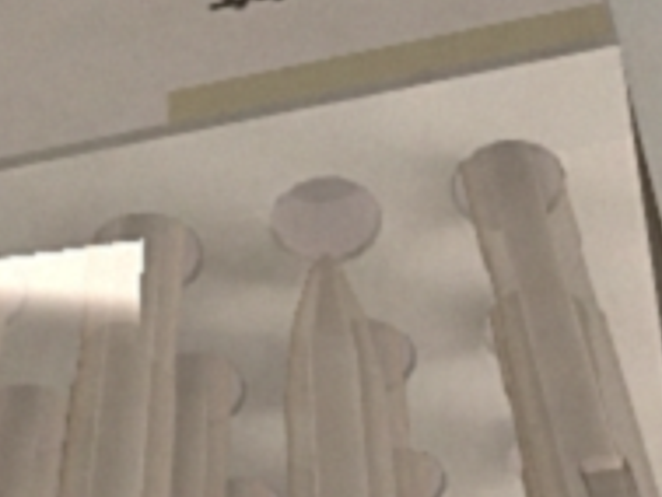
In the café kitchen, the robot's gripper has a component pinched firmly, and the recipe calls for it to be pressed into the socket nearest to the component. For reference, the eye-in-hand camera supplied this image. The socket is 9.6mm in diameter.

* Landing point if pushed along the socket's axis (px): [324, 244]

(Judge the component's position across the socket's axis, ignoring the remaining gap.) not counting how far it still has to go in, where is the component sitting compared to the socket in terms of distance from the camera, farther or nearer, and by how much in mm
farther, 2.7 mm

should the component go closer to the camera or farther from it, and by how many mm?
closer to the camera, 2.7 mm
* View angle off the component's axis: 40°

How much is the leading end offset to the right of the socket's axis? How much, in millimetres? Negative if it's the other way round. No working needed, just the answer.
-0.3
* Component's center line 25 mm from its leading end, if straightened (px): [340, 439]
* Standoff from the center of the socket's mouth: 1.4 mm
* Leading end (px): [325, 253]
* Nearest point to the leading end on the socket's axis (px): [326, 231]

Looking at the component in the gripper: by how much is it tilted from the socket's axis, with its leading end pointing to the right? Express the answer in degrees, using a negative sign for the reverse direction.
0
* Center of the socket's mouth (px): [325, 221]
